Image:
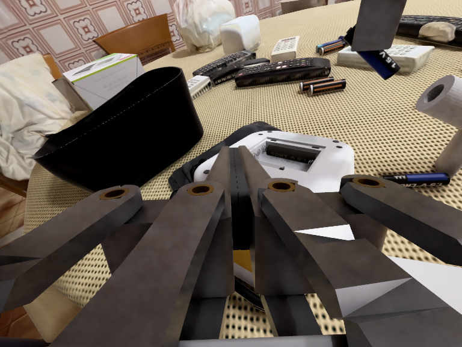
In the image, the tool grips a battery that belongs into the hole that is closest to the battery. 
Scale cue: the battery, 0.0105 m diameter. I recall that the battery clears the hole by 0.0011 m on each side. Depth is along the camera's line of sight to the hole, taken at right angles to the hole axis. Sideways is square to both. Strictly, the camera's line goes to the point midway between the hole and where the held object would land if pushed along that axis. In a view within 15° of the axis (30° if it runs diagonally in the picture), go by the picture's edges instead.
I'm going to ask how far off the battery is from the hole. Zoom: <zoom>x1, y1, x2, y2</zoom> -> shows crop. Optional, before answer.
<zoom>330, 0, 460, 130</zoom>
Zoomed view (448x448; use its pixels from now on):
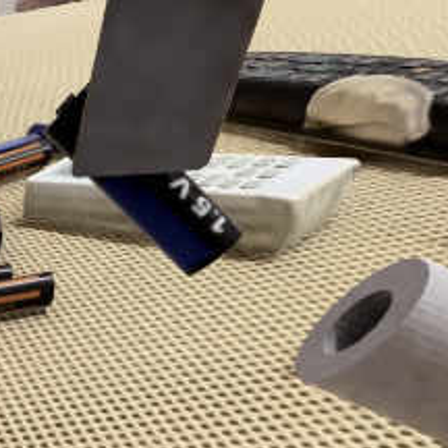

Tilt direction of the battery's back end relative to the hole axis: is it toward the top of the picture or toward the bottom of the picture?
up

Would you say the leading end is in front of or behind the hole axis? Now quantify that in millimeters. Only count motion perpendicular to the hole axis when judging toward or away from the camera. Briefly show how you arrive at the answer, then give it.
Leading end at (215, 255), hole at (356, 322)
Gap along the axis ≈ 29.5 mm
Pushed straight in, it lands at (356, 315)
Its miss has a component of 5.7 px away from the viewer
Scale that way ≈ 2.7 px/mm
Offset = 5.7 / 2.7 = 2.1 mm
=> behind, 2.1 mm

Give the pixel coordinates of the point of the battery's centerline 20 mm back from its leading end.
(147, 187)

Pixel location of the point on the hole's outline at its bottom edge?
(325, 352)

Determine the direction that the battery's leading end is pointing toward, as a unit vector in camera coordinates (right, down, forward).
[0.73, 0.68, 0.04]

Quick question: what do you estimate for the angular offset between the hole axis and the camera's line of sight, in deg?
63°

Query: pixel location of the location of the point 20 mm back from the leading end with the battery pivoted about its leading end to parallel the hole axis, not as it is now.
(123, 216)
